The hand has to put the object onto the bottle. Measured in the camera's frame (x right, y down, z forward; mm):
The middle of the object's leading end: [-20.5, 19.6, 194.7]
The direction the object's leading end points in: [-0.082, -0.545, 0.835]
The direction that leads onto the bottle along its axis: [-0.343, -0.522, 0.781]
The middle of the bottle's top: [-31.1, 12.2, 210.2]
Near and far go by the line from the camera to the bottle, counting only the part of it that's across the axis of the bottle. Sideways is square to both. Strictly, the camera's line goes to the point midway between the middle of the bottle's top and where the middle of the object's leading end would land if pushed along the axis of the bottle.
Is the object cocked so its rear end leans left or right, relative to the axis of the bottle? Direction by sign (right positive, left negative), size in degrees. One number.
-15
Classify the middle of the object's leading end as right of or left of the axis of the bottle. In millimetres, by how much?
Right, 4.7 mm
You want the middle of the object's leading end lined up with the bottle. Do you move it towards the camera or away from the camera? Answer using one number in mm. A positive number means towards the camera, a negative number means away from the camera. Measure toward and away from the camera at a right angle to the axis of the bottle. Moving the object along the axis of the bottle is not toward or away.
-1.4
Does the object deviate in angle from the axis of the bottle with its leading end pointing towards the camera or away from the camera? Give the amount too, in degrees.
Away, 4°
